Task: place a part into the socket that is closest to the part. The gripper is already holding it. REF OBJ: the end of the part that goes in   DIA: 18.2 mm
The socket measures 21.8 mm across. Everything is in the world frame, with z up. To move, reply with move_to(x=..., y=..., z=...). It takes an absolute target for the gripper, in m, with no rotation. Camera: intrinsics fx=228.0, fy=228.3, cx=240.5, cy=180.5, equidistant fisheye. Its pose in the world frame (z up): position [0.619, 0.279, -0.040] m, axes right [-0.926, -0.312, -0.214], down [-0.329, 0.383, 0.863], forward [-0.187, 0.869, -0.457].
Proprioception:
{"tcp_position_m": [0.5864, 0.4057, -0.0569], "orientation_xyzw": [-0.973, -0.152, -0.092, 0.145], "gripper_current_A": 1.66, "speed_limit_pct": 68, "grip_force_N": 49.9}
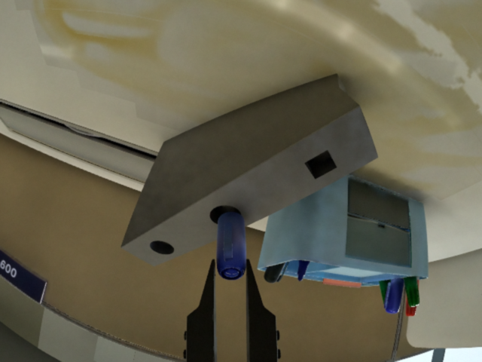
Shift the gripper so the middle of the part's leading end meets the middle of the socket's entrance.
move_to(x=0.5911, y=0.4061, z=-0.0594)
